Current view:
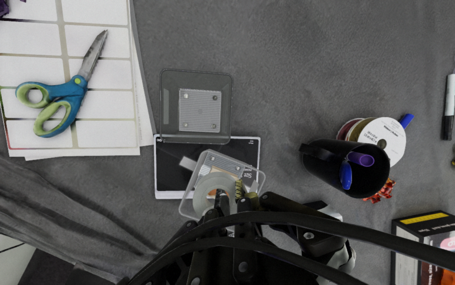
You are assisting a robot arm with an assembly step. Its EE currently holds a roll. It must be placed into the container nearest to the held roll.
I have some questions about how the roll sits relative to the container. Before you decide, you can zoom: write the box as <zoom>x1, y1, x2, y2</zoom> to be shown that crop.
<zoom>130, 90, 300, 260</zoom>
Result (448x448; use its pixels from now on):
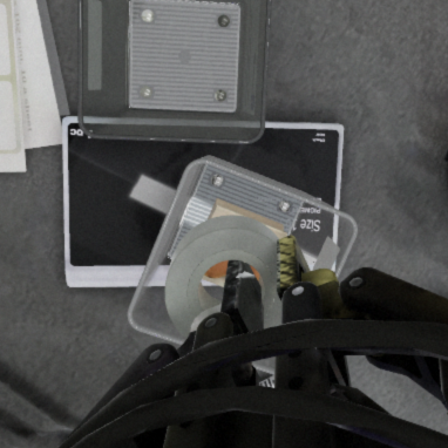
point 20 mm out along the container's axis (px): (247, 290)
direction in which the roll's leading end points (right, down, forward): [-0.09, -0.10, 0.99]
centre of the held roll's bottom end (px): (230, 272)
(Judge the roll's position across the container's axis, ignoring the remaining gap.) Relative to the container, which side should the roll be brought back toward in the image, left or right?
Right
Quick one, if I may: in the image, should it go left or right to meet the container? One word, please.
right
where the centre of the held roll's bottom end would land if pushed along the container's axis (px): (227, 245)
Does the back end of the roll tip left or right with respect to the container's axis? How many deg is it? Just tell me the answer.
0°
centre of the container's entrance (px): (244, 272)
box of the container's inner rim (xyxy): [126, 158, 359, 376]
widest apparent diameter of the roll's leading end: 120 px
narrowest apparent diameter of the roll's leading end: 114 px
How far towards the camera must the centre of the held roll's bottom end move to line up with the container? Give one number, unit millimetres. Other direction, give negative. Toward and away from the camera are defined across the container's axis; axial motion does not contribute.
-16
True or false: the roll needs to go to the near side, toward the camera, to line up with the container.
False
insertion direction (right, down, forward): [-0.10, -0.13, 0.99]
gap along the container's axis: 33 mm
